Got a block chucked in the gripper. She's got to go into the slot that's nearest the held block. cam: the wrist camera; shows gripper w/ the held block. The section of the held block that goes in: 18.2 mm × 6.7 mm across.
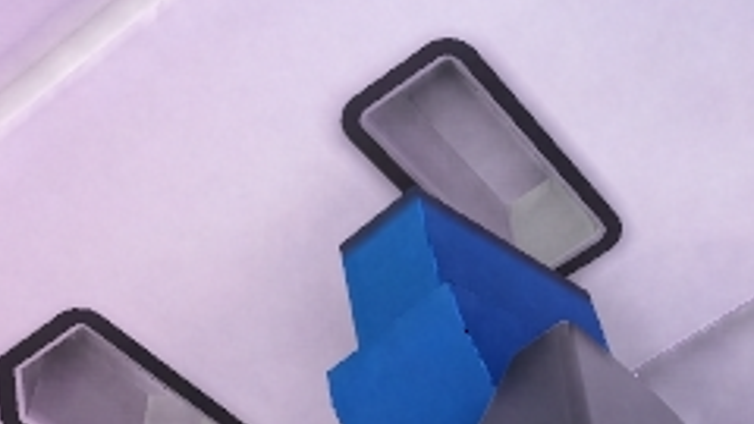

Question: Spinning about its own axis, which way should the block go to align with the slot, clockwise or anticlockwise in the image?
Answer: It should go clockwise.

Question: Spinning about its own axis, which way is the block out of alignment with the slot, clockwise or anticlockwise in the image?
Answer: It's out anticlockwise.

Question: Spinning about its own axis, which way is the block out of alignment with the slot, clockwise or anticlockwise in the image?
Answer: It's out anticlockwise.

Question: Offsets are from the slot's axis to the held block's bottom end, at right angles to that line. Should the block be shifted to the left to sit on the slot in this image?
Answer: No

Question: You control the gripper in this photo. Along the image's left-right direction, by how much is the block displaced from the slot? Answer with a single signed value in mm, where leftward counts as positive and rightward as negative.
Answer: +2.3 mm

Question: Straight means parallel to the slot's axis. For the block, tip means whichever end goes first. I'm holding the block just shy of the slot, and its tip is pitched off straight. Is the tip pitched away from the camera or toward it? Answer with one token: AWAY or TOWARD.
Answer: TOWARD

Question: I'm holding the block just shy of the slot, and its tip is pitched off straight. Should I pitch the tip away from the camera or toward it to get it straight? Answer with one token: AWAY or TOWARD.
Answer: AWAY

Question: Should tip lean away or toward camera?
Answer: away

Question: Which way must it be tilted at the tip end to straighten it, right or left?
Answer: right

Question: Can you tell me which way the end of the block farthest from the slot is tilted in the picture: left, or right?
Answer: Right
